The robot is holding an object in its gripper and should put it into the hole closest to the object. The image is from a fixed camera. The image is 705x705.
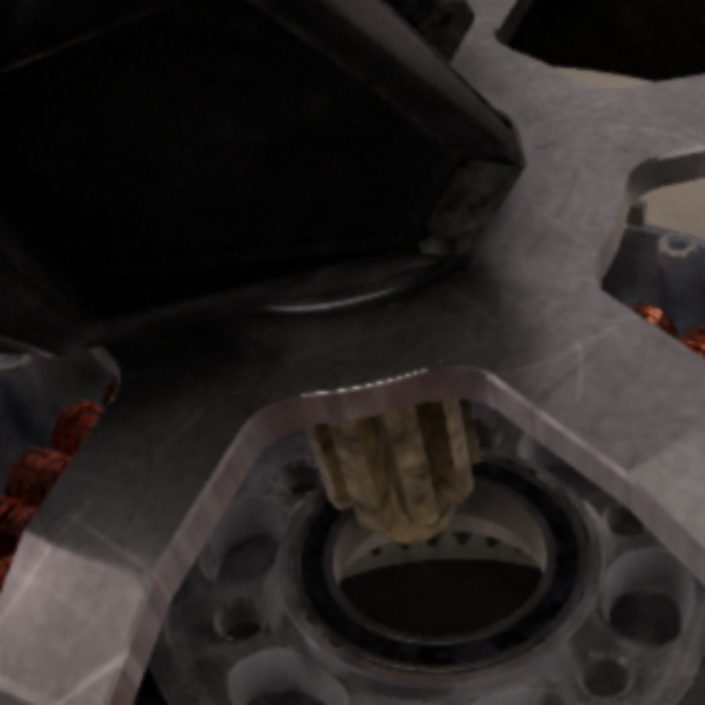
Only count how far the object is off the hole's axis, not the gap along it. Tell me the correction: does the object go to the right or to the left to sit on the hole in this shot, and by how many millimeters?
To the right, 1.7 millimeters
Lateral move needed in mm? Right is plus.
1.7 mm
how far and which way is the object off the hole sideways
1.7 mm left
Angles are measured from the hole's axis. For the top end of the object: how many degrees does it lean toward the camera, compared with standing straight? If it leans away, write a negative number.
+6.4°
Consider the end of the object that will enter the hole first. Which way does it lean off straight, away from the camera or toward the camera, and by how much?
Away from the camera, 6.4°
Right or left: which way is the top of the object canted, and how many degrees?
Left, 5.9 degrees
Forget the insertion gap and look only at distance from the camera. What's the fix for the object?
Move it toward the camera.
